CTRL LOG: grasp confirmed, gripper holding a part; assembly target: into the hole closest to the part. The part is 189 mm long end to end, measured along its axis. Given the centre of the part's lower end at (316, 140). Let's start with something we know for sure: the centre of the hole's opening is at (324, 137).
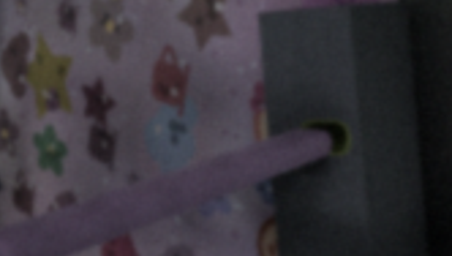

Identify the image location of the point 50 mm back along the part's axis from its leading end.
(194, 183)
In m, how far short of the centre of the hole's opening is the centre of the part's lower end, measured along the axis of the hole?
0.002 m
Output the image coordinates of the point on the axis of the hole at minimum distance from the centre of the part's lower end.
(320, 138)
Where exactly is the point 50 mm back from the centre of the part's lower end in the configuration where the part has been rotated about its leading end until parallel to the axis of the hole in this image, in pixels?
(198, 175)
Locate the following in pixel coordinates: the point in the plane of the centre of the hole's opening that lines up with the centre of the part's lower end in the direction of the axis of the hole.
(319, 139)
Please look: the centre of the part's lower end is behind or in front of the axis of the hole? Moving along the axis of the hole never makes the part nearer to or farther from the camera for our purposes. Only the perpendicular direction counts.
Behind
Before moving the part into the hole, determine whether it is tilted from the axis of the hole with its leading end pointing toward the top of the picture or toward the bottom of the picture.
Up
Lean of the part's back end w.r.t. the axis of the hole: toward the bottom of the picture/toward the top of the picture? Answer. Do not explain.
Down
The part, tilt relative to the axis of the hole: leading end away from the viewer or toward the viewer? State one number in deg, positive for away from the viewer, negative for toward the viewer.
-2.5
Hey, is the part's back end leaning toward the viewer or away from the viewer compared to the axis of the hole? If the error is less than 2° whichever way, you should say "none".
Away
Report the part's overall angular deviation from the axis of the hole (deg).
3.0°
